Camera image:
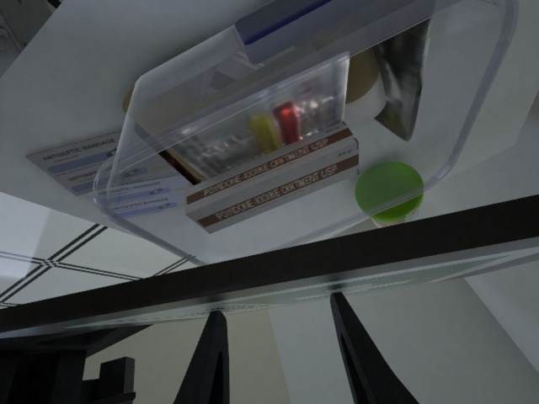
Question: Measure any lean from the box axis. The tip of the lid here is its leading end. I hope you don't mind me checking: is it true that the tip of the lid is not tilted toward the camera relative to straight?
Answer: No
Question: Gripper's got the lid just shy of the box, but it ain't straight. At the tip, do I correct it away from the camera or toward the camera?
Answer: Away
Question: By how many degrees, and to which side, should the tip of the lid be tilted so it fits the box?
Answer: 10° to the left
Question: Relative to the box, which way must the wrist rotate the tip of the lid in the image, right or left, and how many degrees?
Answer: Left, 10 degrees
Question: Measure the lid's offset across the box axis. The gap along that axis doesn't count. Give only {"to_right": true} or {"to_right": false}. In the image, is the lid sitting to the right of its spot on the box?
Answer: {"to_right": false}
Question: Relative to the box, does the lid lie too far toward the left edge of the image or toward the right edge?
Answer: It lies too far toward the left edge.
